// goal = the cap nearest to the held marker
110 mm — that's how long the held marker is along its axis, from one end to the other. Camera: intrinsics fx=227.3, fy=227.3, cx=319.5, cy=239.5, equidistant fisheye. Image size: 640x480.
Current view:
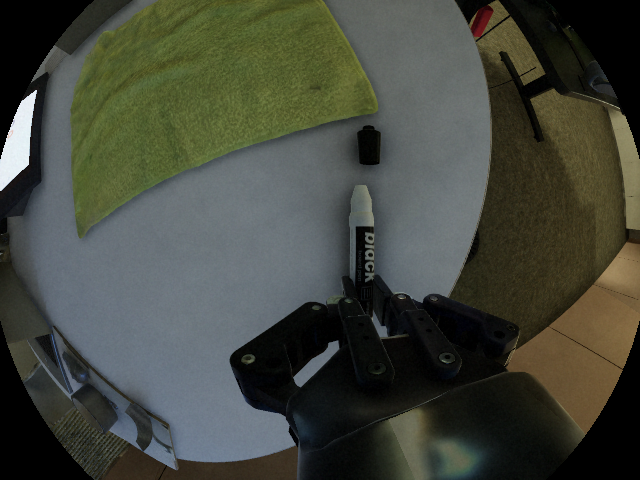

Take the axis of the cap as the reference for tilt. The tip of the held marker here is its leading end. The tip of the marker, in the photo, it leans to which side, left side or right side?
left
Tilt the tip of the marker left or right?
Right
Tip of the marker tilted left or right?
Left
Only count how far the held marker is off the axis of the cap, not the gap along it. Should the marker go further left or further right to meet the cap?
right
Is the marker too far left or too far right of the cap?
left
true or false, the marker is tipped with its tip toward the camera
false
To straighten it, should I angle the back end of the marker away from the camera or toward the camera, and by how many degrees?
Away from the camera, 5 degrees
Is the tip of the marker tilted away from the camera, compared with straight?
Yes
